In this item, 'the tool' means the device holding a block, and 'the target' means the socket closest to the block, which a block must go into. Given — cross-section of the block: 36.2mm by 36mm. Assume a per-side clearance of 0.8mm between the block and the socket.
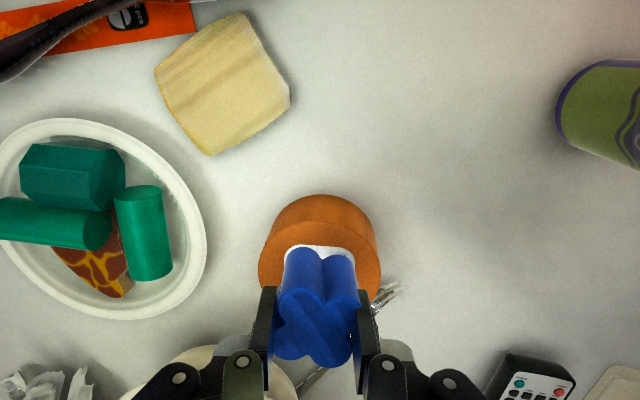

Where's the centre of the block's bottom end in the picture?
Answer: (315, 281)

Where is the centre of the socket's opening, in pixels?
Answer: (318, 276)

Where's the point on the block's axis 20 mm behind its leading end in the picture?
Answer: (315, 303)

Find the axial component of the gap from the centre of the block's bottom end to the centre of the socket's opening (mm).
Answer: 27.3 mm

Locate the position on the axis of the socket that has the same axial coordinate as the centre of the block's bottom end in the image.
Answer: (315, 306)

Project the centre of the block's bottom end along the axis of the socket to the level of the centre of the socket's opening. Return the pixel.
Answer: (319, 253)

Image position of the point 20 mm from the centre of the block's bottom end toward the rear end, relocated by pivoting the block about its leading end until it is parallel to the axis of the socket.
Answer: (312, 306)

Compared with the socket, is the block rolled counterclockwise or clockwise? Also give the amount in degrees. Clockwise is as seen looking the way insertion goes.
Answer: Clockwise, 11°

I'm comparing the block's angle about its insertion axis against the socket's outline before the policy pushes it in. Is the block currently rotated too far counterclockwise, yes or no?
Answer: No.

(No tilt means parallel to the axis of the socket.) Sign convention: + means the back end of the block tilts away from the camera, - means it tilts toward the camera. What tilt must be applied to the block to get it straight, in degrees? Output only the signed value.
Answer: +6

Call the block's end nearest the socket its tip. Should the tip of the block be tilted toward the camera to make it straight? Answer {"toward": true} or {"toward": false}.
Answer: {"toward": true}

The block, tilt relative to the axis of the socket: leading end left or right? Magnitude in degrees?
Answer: Left, 3°

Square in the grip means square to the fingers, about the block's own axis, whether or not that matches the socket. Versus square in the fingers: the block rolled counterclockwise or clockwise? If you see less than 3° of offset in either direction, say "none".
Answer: Clockwise

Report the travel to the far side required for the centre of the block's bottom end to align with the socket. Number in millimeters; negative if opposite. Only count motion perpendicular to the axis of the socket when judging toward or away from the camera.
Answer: 16.1

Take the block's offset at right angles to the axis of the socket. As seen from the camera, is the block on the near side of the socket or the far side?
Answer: near
